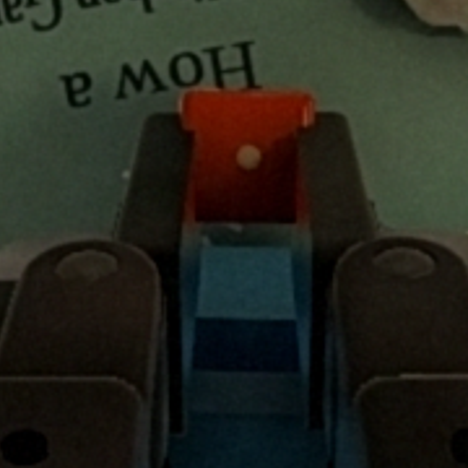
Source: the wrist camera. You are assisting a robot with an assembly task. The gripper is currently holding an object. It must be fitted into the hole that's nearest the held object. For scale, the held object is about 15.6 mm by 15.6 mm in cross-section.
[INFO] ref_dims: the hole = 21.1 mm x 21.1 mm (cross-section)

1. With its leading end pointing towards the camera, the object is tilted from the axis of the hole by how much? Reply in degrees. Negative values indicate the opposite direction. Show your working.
If it were straight, the object would be seen about 78° from end-on
It's seen about 85° from end-on
Its tail end leans 85 - 78 = 7° further from the camera, so its leading end points nearer to the camera
Answer: 7
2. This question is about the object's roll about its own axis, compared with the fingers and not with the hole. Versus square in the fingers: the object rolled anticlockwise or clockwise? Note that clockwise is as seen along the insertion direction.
Anticlockwise
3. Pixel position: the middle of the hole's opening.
[242, 343]
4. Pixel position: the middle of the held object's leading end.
[242, 219]
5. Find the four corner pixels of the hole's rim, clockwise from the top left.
[167, 316], [323, 320], [331, 373], [149, 368]
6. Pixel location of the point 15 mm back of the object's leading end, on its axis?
[244, 95]
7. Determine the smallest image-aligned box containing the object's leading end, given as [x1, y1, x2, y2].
[177, 214, 313, 225]
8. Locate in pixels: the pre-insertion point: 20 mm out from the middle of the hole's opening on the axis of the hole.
[246, 185]
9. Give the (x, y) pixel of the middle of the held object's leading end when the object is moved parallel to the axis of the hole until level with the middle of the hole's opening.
[239, 343]
